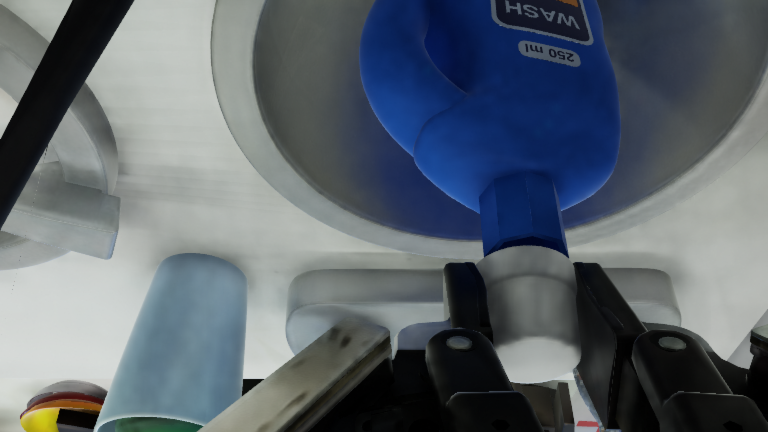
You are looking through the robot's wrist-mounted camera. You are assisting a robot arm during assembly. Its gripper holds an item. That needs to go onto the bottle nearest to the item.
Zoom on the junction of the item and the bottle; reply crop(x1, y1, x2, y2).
crop(380, 180, 600, 400)
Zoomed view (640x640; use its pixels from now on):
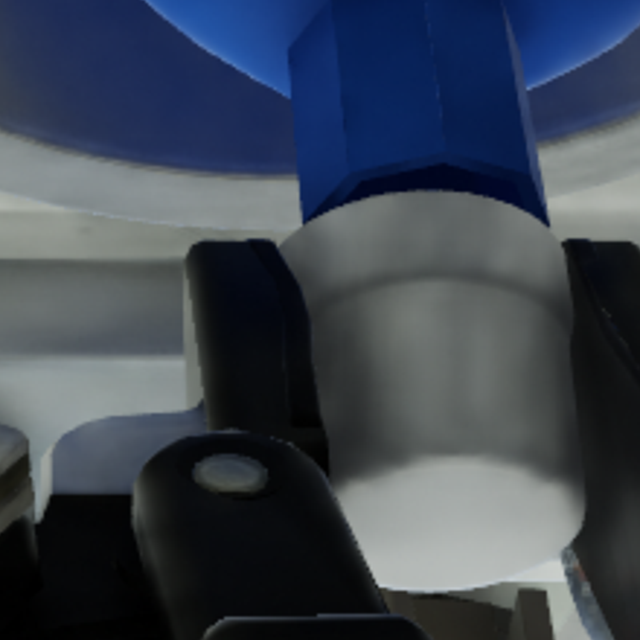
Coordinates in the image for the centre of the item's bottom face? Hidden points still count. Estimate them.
(411, 283)
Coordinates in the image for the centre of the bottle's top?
(425, 226)
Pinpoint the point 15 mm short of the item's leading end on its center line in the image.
(431, 439)
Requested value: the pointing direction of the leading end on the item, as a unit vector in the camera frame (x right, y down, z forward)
[0.02, -0.76, 0.65]
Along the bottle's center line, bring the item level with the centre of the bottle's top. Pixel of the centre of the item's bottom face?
(408, 256)
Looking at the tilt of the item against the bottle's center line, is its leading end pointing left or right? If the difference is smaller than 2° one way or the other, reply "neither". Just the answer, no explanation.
neither
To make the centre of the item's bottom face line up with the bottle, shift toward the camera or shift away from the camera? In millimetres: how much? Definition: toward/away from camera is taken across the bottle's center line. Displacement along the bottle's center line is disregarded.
3.9 mm toward
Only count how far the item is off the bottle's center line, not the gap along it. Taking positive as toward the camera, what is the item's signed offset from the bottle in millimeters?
-3.9 mm
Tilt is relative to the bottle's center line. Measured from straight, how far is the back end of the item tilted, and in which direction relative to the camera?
2°, toward the camera
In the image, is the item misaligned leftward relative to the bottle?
Yes
